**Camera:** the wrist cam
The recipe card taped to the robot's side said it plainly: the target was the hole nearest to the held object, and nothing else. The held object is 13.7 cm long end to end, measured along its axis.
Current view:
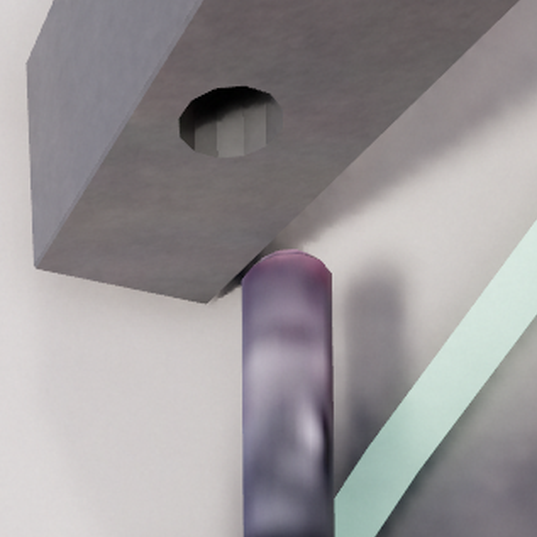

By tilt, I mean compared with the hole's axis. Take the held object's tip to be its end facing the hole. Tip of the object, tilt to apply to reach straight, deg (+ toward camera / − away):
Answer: 7°
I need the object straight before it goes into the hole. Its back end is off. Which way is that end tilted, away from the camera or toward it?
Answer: Toward the camera.
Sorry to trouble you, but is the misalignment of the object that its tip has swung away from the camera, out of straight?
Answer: Yes
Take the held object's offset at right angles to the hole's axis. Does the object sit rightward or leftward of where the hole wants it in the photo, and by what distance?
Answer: Rightward, 6 mm
